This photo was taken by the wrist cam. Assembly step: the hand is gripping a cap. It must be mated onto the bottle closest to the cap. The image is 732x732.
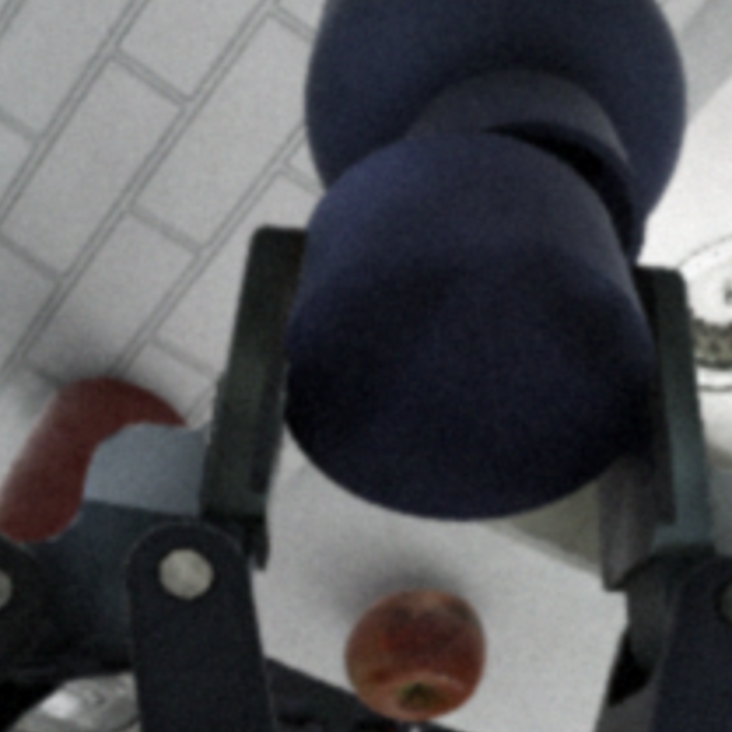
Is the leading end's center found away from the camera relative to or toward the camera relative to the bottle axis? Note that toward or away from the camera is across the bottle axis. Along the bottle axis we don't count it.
Toward
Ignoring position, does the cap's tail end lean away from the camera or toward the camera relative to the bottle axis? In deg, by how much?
1 deg away
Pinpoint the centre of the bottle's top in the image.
[524, 234]
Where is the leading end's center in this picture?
[458, 270]
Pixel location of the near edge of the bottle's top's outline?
[508, 122]
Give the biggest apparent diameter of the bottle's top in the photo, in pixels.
250
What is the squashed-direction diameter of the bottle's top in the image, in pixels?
211
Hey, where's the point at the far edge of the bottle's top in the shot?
[538, 333]
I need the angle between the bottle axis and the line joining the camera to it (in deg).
30
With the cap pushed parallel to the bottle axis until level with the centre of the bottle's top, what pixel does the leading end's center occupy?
[454, 223]
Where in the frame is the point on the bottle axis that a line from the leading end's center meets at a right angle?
[535, 282]
